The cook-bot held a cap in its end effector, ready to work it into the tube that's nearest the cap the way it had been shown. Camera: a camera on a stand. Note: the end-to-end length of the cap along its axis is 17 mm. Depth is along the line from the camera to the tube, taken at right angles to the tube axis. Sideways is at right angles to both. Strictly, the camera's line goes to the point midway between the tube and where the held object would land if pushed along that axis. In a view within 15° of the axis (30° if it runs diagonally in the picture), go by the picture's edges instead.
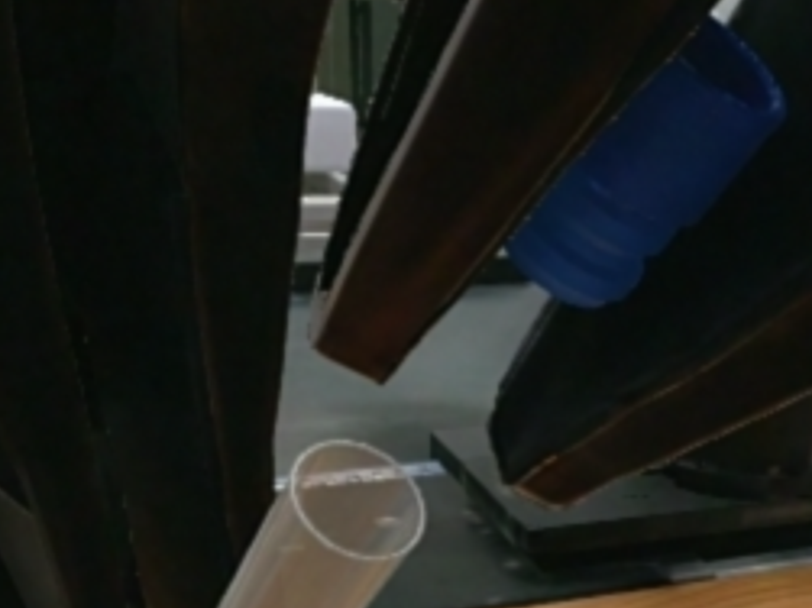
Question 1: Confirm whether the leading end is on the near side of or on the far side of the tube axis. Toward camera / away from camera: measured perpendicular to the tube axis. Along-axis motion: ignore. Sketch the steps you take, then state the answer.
Leading end at [553, 258], tube at [359, 498]
Gap along the axis ≈ 28.8 mm
Pushed straight in, it lands at [394, 491]
Its miss has a component of 25.8 px to the far side
Scale that way ≈ 8.67 px/mm
Offset = 25.8 / 8.67 = 3.0 mm
Answer: Far side
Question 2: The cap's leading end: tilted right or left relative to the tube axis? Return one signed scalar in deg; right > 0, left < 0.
-1
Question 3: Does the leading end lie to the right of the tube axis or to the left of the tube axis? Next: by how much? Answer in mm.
Right, 2.1 mm
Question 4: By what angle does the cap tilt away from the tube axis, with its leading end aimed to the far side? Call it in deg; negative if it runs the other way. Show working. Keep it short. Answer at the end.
Leading end at [553, 258]
10 mm back along its center line: [639, 137]
If it were straight, that would be at [630, 145]
The difference has a component of 13.8 px to the far side
At about 8.19 px/mm, that's 13.8 / 8.19 = 1.7 mm
Its tail end leans asin(1.7 / 10) = 10° that way, so its leading end points to the near side
Answer: -10
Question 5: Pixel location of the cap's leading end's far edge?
[570, 230]
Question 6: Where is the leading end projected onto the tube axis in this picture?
[512, 261]
